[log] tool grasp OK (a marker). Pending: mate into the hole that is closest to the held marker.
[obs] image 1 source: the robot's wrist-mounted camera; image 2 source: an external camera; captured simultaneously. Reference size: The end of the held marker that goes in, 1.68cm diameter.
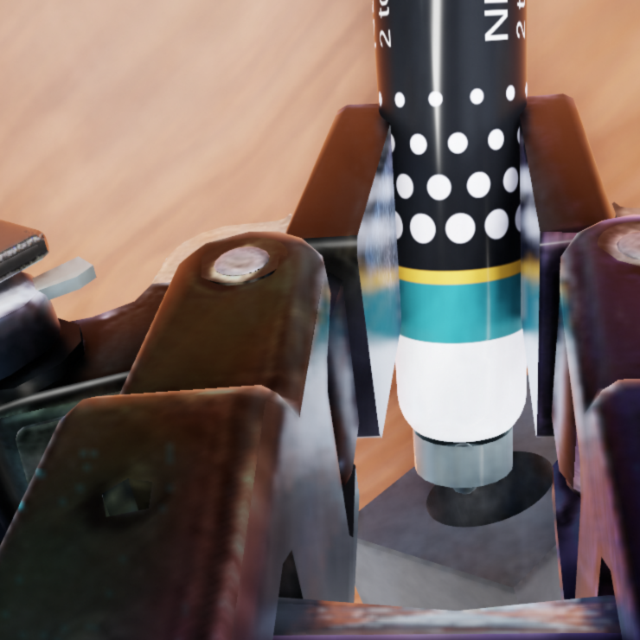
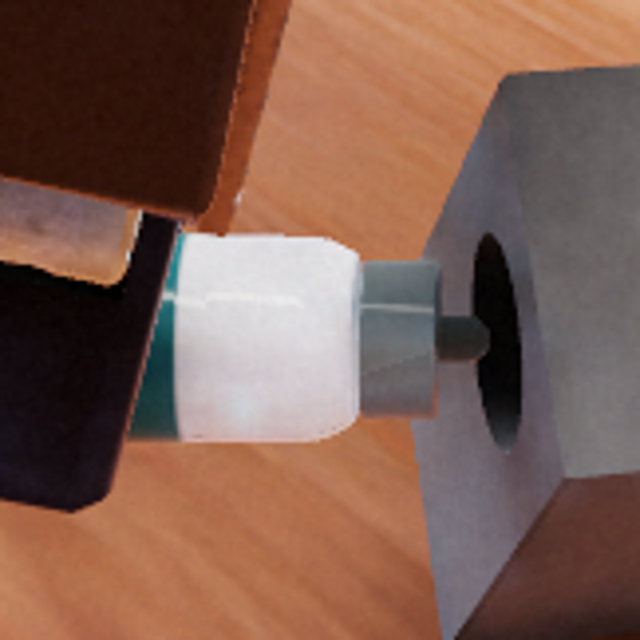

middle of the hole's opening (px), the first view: (489, 487)
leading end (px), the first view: (464, 492)
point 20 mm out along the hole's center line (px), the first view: (445, 358)
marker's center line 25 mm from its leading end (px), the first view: (458, 315)
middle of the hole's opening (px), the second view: (496, 342)
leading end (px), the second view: (489, 339)
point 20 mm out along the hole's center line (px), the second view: (253, 365)
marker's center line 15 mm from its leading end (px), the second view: (304, 338)
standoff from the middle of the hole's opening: 1.4 mm
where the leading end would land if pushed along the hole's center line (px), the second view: (505, 338)
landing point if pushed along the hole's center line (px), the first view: (467, 500)
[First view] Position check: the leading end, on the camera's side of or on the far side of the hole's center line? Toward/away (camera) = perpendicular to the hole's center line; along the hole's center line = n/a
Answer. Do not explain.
camera's side
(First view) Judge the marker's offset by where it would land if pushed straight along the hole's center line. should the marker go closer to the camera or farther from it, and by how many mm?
farther from the camera, 1.6 mm
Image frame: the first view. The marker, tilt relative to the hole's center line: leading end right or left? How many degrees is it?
15° left
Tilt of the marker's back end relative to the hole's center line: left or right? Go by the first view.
right
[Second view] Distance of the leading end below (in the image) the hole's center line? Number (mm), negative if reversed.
-0.3
